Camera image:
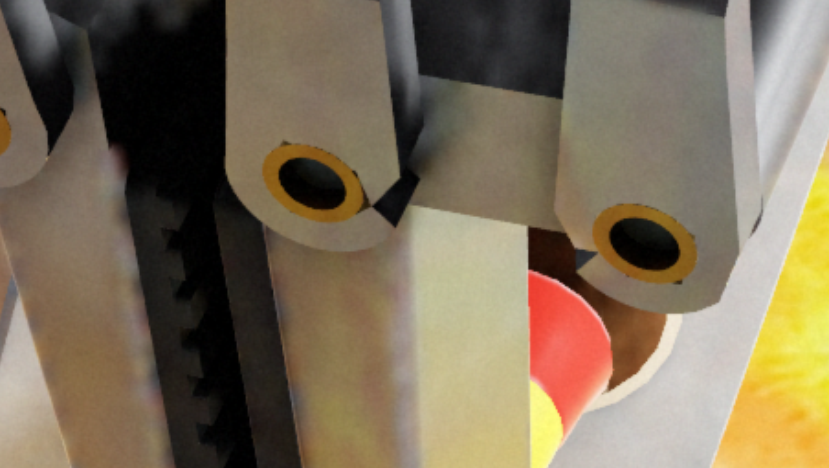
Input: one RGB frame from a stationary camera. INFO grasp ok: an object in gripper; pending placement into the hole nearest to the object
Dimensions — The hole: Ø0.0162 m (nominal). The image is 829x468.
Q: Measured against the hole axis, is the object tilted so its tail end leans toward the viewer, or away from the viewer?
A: away
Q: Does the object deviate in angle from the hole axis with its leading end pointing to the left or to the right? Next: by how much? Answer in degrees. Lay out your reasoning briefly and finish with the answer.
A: Leading end at (529,323)
10 mm back along its center line: (483,422)
If it were straight, that would be at (534,405)
The difference has a component of 51.9 px to the left
At about 14.56 px/mm, that's 51.9 / 14.56 = 3.6 mm
Its tail end leans asin(3.6 / 10) = 21° that way, so its leading end points to the right
=> 21 degrees right
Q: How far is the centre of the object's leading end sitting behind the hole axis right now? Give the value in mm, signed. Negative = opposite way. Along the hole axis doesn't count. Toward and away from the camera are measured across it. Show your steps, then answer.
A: Leading end at (529,323), hole at (552,311)
Gap along the axis ≈ 6.4 mm
Pushed straight in, it lands at (526,272)
Its miss has a component of 40.6 px toward the viewer
Scale that way ≈ 11.59 px/mm
Offset = 40.6 / 11.59 = 3.5 mm
=> -3.5
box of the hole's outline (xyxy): [437, 215, 667, 405]
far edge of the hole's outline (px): (558,405)
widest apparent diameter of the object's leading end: 187 px
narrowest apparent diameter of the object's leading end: 122 px
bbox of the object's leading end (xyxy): [440, 255, 618, 389]
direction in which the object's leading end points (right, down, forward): [0.38, -0.67, 0.63]
